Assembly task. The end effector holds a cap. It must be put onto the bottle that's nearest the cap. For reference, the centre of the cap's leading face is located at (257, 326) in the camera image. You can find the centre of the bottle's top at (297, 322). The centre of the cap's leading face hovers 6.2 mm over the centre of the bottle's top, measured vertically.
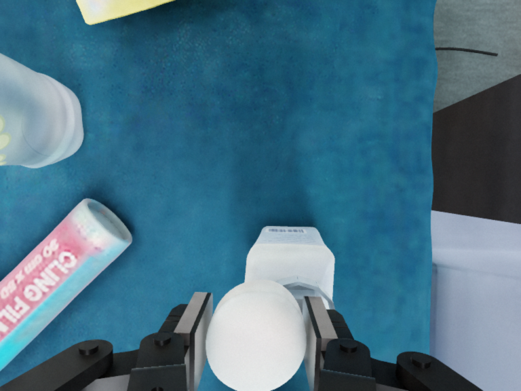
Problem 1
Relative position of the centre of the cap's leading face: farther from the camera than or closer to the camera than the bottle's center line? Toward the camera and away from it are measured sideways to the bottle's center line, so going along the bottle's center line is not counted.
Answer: Closer
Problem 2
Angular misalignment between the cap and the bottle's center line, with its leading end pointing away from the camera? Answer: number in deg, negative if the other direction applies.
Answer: 1
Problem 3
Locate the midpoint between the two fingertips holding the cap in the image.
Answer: (256, 323)
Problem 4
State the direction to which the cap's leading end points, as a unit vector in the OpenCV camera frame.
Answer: [0.02, -0.01, 1.00]
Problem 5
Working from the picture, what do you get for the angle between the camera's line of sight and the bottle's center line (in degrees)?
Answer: 20
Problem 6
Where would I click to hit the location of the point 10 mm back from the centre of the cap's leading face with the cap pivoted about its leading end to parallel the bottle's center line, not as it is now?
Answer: (256, 336)
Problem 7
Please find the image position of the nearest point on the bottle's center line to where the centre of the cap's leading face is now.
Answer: (298, 328)
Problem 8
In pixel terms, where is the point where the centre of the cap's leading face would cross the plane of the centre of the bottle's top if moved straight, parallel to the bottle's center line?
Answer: (257, 320)
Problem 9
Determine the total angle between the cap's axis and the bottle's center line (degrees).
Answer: 1
